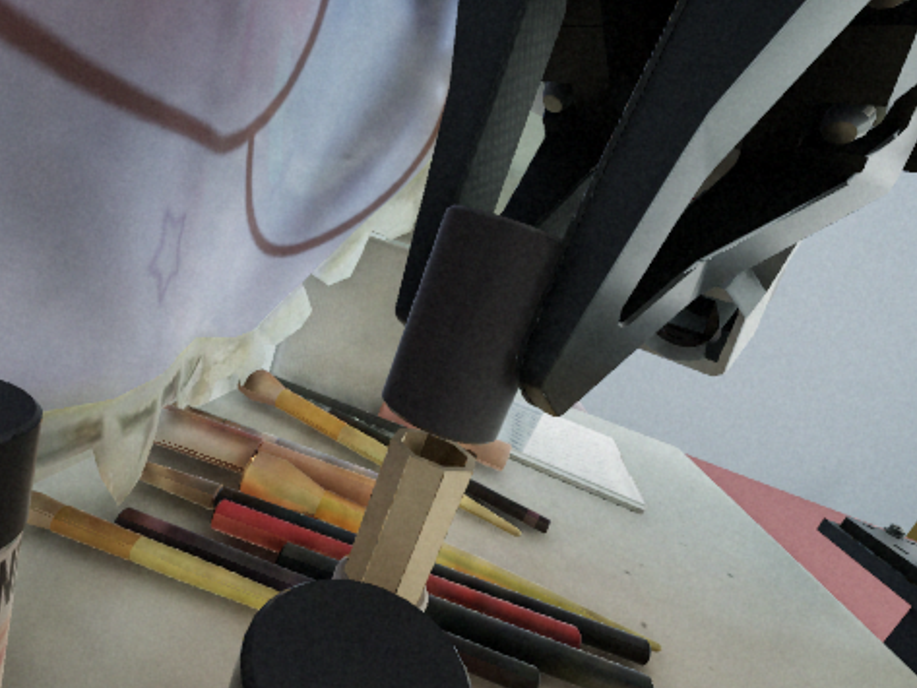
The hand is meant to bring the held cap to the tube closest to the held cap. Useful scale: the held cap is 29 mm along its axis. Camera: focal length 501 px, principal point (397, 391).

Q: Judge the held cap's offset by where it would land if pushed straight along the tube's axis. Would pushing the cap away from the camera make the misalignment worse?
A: No
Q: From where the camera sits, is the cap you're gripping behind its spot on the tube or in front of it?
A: In front
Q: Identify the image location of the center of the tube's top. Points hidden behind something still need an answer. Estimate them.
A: (435, 448)
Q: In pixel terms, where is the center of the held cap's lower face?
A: (438, 417)
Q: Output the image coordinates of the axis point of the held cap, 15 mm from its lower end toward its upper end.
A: (474, 324)
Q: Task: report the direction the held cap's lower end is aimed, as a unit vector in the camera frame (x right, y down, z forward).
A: [-0.33, 0.91, 0.27]
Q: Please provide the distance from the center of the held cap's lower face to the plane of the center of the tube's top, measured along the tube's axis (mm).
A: 5.4
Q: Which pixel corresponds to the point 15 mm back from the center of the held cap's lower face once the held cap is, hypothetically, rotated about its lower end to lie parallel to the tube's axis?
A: (474, 324)
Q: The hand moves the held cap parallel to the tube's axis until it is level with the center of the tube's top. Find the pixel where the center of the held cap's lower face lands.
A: (426, 448)
